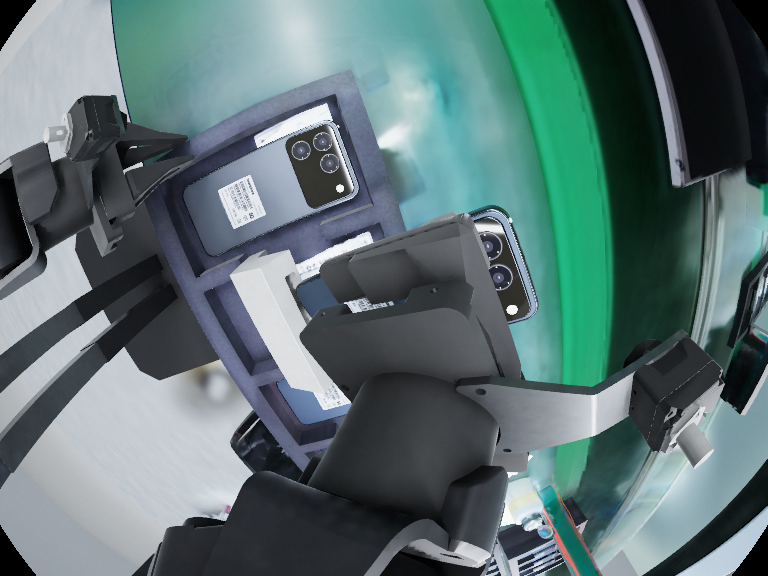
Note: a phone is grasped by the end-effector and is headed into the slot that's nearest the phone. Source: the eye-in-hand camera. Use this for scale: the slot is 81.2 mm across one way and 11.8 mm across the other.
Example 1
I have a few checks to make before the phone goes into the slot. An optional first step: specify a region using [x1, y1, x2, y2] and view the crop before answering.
[200, 110, 610, 520]
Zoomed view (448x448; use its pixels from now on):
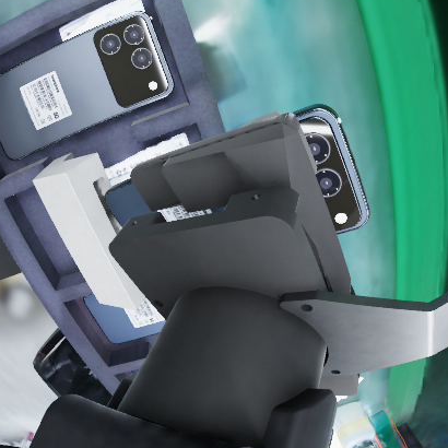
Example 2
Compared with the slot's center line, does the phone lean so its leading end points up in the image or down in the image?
Down
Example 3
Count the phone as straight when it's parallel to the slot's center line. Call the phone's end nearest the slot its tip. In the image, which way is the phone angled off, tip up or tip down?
Tip down
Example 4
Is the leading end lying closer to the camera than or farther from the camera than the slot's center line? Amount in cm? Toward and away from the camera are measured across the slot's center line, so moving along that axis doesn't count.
Farther, 0.66 cm
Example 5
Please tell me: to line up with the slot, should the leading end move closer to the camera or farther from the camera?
Closer
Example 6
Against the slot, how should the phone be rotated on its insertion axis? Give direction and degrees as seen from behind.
Clockwise 6°
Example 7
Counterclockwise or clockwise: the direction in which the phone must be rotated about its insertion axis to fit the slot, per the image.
clockwise
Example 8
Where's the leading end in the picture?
(131, 234)
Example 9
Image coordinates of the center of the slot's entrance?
(120, 228)
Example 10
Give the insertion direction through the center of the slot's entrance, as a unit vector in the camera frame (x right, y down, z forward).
[-0.85, 0.08, 0.53]
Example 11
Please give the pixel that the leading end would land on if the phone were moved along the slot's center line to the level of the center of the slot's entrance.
(126, 234)
